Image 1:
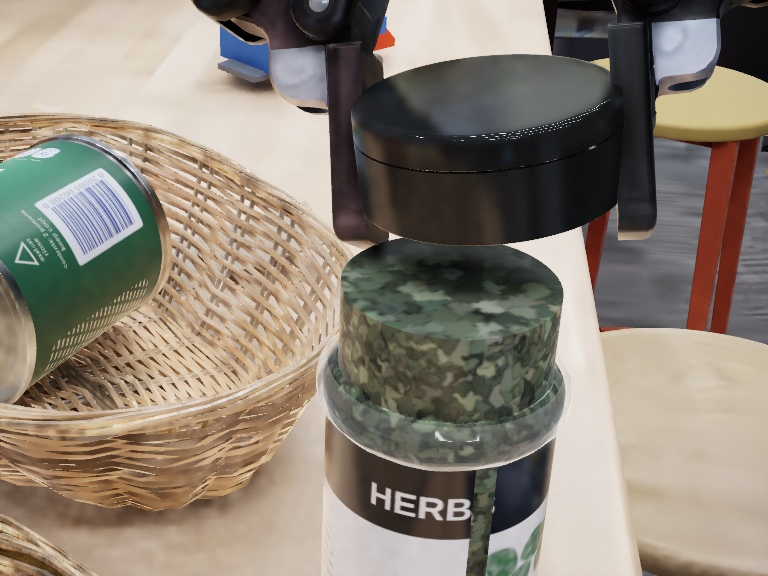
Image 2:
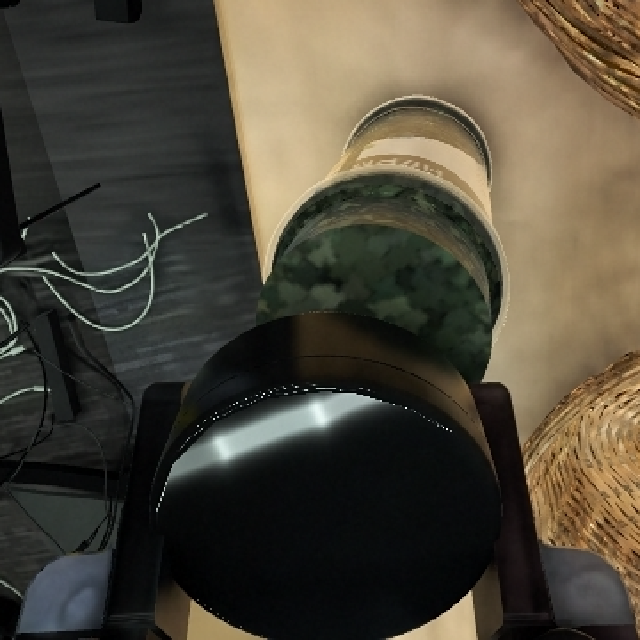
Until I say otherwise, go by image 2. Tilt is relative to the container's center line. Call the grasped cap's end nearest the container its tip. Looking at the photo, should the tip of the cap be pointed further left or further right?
It should be pointed further right.
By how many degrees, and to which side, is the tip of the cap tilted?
9° to the left
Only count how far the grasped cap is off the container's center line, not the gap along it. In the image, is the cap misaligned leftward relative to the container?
Yes
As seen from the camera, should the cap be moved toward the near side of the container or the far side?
near
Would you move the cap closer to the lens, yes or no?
Yes
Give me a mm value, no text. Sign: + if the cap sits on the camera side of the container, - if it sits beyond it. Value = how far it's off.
-14.3
